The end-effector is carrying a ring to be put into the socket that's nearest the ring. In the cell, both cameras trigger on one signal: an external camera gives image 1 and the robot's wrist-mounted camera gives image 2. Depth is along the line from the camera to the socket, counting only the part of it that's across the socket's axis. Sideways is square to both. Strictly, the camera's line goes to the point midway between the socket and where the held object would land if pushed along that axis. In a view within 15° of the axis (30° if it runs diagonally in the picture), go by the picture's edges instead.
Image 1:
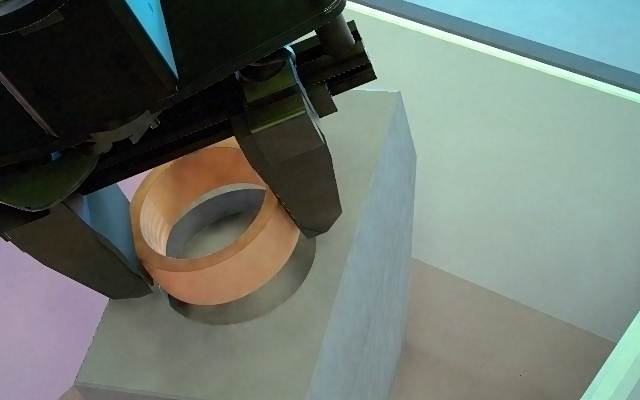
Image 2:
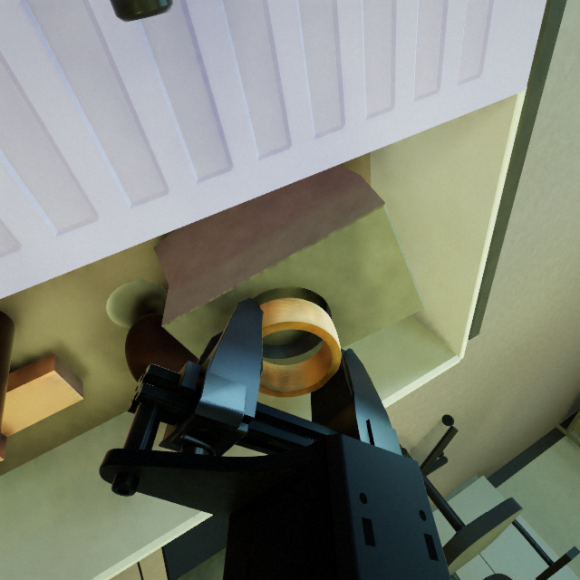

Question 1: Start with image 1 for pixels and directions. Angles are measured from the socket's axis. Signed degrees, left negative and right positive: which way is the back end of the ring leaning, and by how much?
-6°

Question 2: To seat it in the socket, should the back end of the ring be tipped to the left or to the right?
right

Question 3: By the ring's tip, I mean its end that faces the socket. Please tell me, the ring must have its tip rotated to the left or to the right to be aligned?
To the left.
